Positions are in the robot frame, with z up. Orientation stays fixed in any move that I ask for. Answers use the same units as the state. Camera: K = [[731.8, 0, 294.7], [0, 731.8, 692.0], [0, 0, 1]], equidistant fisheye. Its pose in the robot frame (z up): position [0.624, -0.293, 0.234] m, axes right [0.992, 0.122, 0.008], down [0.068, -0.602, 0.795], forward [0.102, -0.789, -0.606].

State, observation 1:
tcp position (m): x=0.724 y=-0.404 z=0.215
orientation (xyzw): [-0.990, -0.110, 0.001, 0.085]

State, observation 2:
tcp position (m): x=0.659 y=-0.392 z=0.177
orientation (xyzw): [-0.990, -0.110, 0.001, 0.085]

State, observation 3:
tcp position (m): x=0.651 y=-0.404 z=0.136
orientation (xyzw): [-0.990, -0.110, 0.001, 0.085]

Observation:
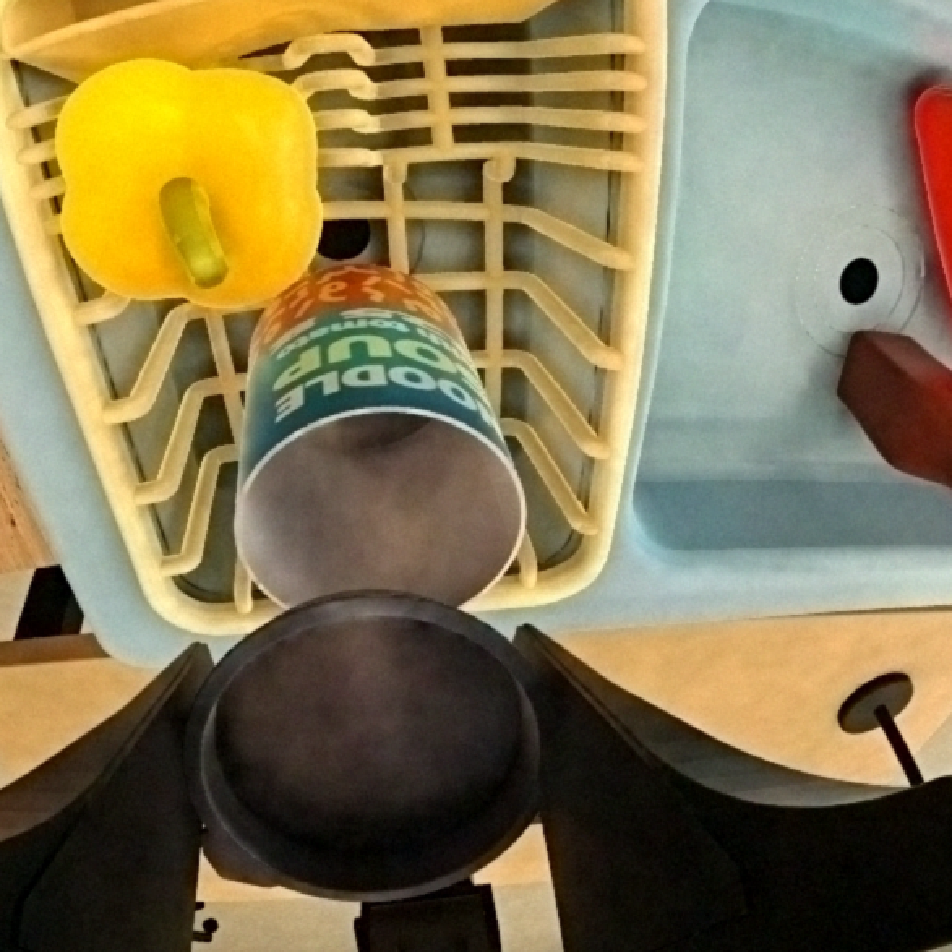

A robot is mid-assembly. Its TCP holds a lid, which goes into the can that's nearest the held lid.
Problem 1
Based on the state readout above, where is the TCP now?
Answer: x=0.651 y=-0.404 z=0.136
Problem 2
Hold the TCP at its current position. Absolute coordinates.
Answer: x=0.651 y=-0.404 z=0.136
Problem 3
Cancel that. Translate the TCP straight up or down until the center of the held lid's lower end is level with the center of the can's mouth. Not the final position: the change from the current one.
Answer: x=0.000 y=0.000 z=-0.042
